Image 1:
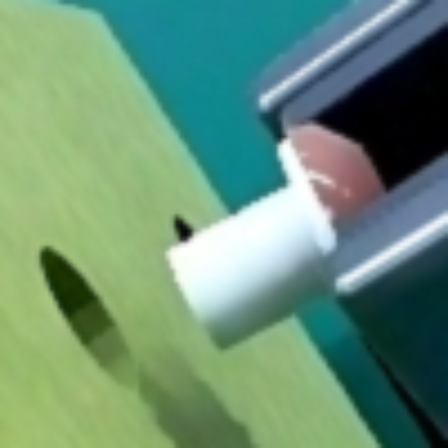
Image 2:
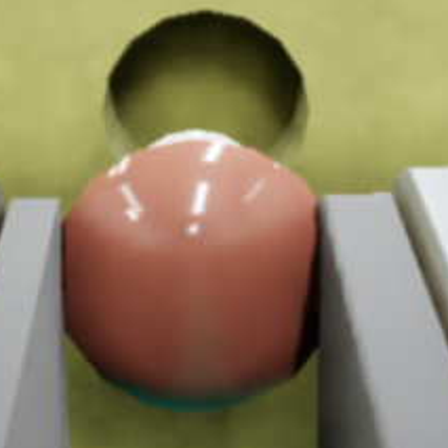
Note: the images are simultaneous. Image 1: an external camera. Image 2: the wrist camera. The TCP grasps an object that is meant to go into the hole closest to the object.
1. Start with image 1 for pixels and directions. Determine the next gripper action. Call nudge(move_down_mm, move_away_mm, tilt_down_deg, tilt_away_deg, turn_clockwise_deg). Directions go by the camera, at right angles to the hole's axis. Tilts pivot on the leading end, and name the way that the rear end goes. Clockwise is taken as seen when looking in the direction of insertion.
nudge(-2.6, -1.0, -5, -3, 0)
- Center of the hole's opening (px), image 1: (89, 318)
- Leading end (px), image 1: (196, 300)
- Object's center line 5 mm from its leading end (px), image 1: (273, 259)
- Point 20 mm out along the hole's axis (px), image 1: (386, 124)
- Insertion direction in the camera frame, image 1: [-0.78, 0.51, 0.36]
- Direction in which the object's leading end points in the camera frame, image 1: [-0.84, 0.45, 0.31]
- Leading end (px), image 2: (196, 198)
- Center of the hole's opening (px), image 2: (205, 113)
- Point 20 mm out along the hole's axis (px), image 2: (207, 231)
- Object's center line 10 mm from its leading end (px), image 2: (197, 285)
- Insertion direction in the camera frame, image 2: [-0.03, -0.36, 0.93]
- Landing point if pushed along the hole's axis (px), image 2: (196, 166)
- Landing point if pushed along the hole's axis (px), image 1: (116, 352)

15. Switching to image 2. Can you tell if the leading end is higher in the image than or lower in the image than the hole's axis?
Lower
